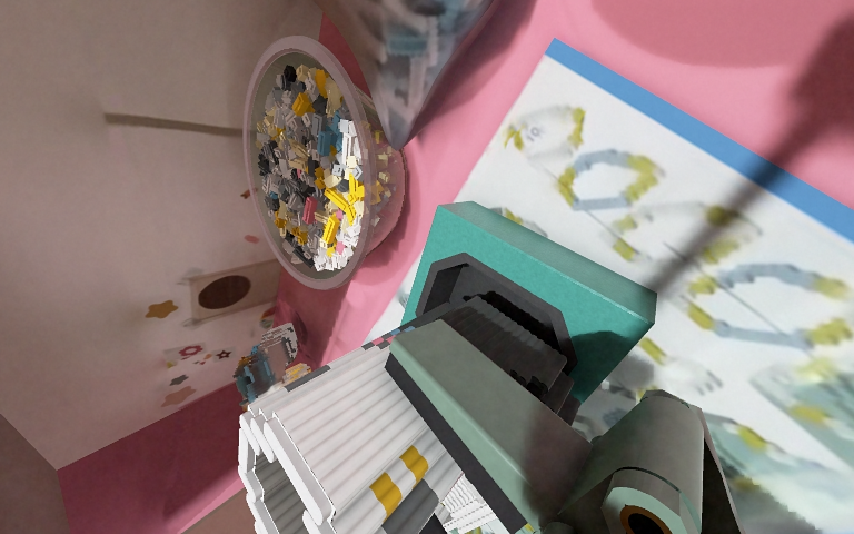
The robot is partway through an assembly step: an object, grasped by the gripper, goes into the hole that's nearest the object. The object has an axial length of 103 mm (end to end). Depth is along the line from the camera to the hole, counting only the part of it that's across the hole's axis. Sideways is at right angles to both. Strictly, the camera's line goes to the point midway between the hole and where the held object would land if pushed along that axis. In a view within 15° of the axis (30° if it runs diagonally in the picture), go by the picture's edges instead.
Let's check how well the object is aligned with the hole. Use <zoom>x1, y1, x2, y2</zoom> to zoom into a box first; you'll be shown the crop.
<zoom>200, 24, 710, 534</zoom>
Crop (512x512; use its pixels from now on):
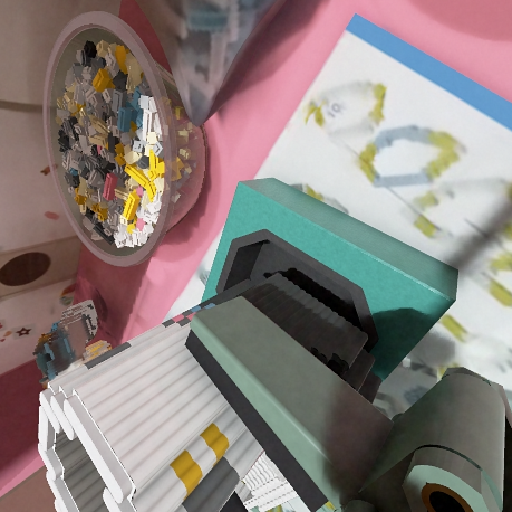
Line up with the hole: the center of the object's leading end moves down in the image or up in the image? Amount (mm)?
up, 17.3 mm
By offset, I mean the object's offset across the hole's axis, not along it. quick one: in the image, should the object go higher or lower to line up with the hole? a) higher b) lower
a
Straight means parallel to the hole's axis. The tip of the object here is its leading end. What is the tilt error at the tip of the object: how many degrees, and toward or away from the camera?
3° away from the camera
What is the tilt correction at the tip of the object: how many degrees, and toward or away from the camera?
3° toward the camera
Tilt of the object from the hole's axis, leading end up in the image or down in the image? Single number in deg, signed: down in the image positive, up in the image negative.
1
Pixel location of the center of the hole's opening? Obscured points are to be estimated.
(281, 309)
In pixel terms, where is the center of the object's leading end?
(291, 347)
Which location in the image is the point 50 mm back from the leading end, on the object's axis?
(233, 406)
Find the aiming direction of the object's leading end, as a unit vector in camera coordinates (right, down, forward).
[0.62, -0.18, 0.77]
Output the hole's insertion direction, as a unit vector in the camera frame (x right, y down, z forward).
[0.62, -0.23, 0.75]
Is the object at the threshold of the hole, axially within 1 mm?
no
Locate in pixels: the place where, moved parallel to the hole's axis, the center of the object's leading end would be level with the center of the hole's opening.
(302, 336)
